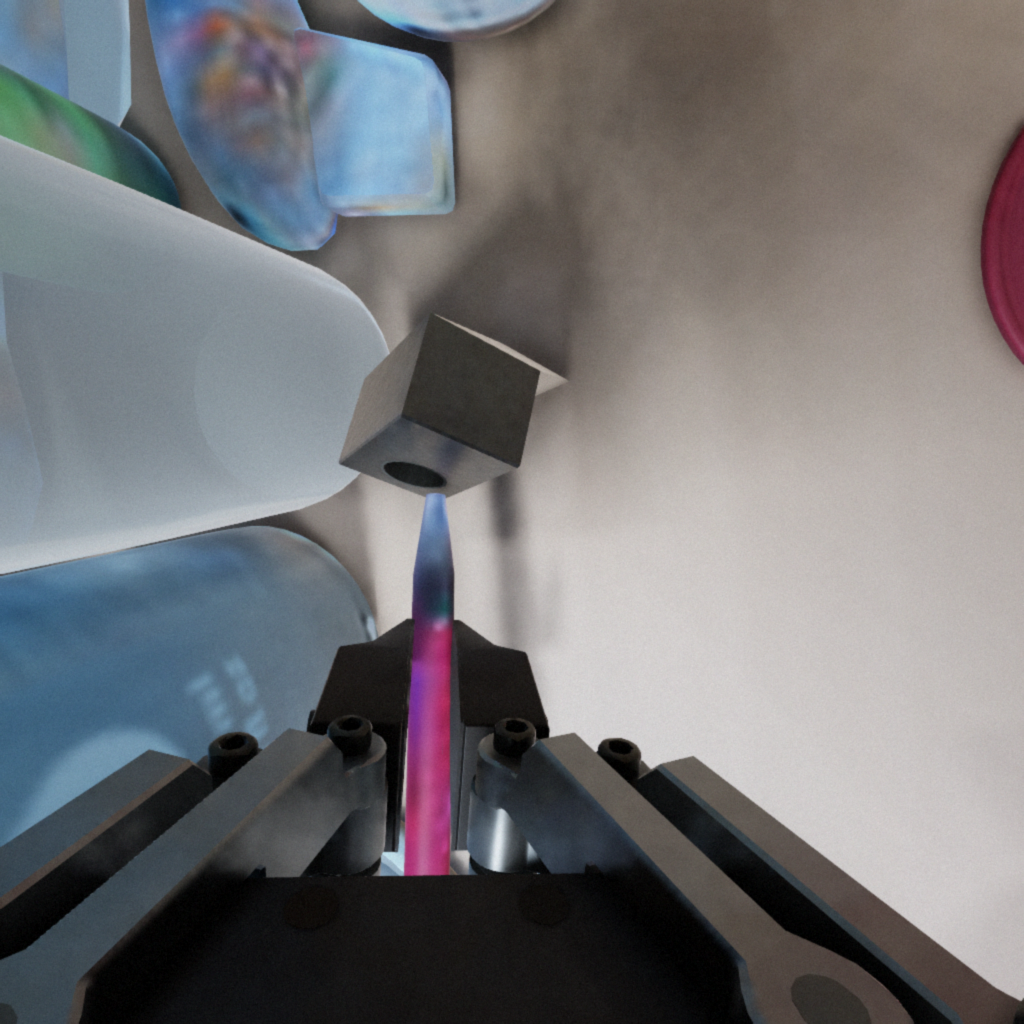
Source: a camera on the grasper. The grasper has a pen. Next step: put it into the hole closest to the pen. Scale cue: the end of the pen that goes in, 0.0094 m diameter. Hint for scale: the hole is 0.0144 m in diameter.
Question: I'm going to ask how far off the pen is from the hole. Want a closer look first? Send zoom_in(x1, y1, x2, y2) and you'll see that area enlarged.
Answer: zoom_in(330, 420, 530, 620)
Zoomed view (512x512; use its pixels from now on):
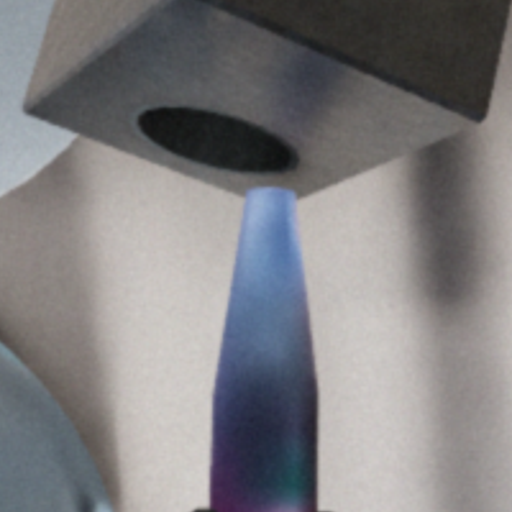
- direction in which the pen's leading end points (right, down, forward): [0.01, -0.99, 0.12]

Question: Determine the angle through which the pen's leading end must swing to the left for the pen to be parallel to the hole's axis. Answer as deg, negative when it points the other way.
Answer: -13
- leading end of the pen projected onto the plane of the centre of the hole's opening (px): [280, 152]
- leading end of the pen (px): [270, 191]
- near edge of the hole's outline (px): [219, 114]
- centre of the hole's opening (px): [214, 141]
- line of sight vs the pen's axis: 82°

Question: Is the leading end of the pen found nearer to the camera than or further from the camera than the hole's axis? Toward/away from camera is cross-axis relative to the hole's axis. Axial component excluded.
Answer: nearer

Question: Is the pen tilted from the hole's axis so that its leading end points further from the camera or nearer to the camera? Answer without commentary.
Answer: nearer

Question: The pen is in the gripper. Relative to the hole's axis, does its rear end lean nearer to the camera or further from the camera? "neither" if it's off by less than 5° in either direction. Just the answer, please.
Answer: further
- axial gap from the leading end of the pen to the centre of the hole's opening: 0.0039 m
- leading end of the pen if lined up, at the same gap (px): [204, 179]
